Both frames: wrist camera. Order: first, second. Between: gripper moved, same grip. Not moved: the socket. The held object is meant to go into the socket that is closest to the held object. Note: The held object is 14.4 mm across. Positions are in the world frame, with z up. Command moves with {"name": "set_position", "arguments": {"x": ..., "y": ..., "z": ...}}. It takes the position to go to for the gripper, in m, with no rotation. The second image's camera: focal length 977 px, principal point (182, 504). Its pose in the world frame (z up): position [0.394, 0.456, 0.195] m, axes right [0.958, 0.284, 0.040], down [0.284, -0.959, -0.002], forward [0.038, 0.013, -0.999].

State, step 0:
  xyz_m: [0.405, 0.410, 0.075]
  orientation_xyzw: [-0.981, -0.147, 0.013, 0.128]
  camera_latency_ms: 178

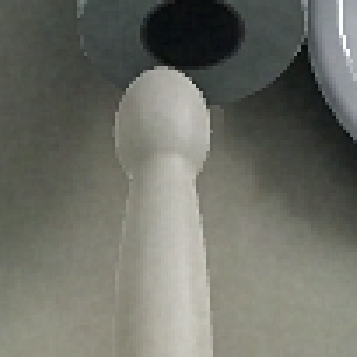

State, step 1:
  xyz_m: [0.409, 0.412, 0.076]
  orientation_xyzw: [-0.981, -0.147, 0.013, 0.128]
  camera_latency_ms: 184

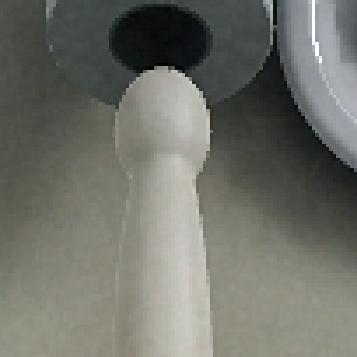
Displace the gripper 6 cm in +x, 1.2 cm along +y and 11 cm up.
{"name": "set_position", "arguments": {"x": 0.469, "y": 0.424, "z": 0.186}}
